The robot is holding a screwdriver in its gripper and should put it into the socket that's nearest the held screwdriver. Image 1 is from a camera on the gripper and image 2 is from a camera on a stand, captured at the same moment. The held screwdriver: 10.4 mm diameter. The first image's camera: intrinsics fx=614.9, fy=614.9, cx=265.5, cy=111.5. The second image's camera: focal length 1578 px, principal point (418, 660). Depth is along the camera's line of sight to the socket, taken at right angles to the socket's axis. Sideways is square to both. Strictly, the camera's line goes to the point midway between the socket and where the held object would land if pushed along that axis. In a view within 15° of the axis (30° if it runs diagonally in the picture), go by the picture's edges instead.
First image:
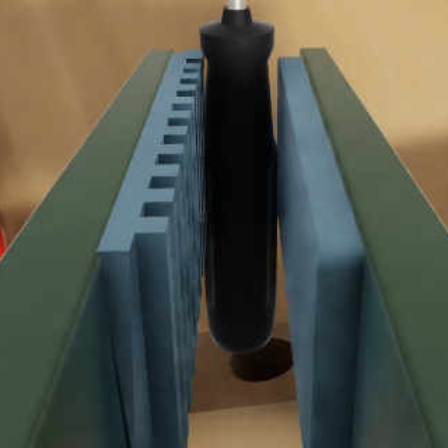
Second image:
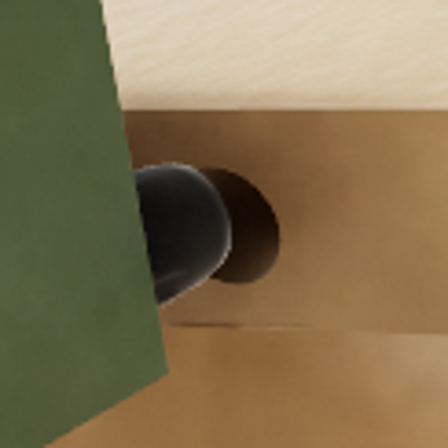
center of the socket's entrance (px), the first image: (263, 358)
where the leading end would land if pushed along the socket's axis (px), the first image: (250, 378)

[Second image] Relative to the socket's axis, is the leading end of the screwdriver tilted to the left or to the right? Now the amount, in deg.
13 degrees right

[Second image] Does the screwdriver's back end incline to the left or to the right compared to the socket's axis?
left
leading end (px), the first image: (241, 336)

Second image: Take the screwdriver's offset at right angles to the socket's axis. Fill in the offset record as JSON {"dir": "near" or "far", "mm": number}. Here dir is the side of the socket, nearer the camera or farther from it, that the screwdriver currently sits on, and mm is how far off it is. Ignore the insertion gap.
{"dir": "near", "mm": 4}
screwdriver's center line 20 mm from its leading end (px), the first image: (239, 222)
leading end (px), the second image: (193, 216)
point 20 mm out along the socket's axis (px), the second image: (115, 338)
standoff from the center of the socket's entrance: 0.7 cm
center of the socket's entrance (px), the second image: (223, 227)
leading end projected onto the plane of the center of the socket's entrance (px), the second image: (231, 179)
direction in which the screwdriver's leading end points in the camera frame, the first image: [0.00, 0.93, 0.38]
